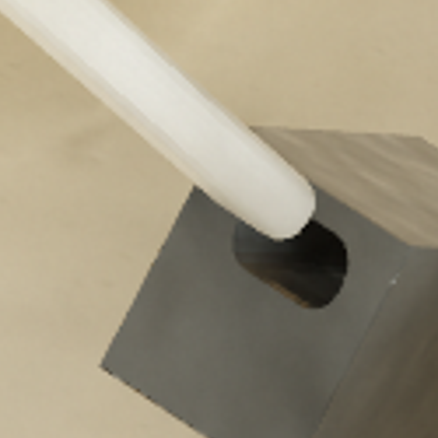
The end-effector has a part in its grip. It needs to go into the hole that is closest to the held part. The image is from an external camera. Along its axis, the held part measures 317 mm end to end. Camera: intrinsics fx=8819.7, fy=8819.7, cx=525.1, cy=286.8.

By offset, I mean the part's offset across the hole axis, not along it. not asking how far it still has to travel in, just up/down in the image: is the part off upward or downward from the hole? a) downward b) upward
b

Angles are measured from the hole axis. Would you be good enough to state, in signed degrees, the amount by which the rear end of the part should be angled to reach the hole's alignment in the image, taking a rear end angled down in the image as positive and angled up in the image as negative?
+20°

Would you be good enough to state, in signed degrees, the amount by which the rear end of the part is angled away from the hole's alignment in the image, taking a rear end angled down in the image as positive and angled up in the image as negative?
-20°
